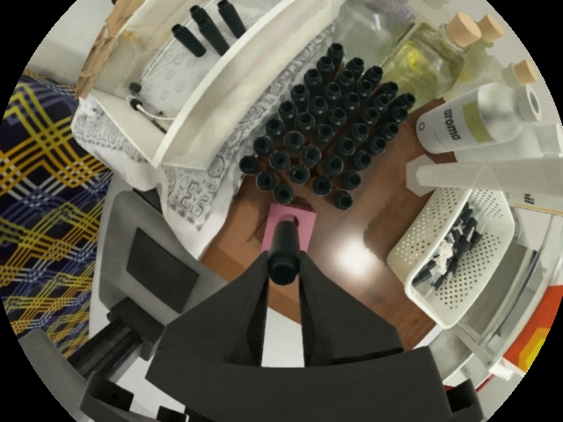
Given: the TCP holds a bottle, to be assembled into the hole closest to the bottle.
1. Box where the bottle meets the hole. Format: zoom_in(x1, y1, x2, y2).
zoom_in(250, 170, 350, 270)
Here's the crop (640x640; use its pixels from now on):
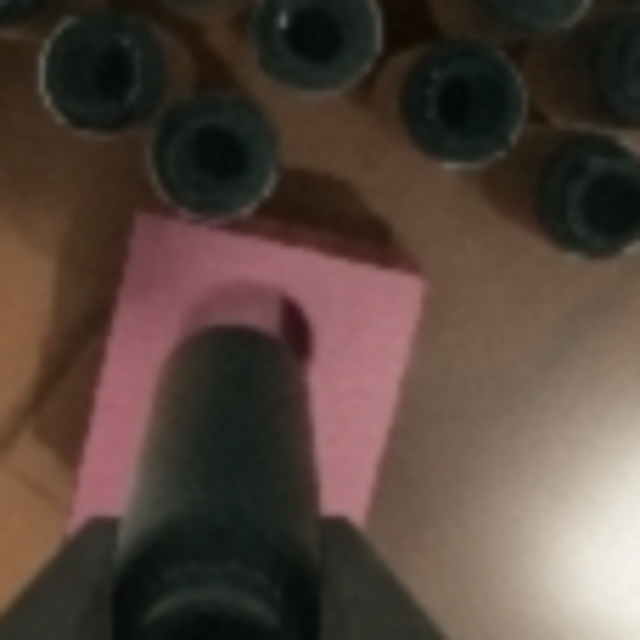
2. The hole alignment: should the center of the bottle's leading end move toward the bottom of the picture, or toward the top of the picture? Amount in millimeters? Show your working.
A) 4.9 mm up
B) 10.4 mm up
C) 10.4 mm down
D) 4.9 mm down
Leading end at [231, 396], hole at [243, 349]
Gap along the axis ≈ 52.8 mm
Pushed straight in, it lands at [245, 319]
Its miss has a component of 29.9 px toward the top of the picture
Scale that way ≈ 6.11 px/mm
Offset = 29.9 / 6.11 = 4.9 mm
So: D
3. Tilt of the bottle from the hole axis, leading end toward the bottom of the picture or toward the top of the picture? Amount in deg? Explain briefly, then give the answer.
Leading end at [231, 396]
50 mm back along its center line: [216, 591]
If it were straight, that would be at [207, 537]
The difference has a component of 54.7 px toward the bottom of the picture
At about 11.09 px/mm, that's 54.7 / 11.09 = 4.9 mm
Its back end leans asin(4.9 / 50) = 6° that way, so its leading end points toward the top of the picture
So: 6° up
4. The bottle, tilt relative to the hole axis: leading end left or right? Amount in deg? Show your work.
Leading end at [231, 396]
50 mm back along its center line: [216, 591]
If it were straight, that would be at [207, 537]
The difference has a component of 9.4 px right
At about 11.97 px/mm, that's 9.4 / 11.97 = 0.8 mm
Its back end leans asin(0.8 / 50) = 1° that way, so its leading end points left
So: 1° left
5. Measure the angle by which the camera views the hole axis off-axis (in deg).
12
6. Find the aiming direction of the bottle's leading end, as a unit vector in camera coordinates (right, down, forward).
[0.05, -0.23, 0.97]
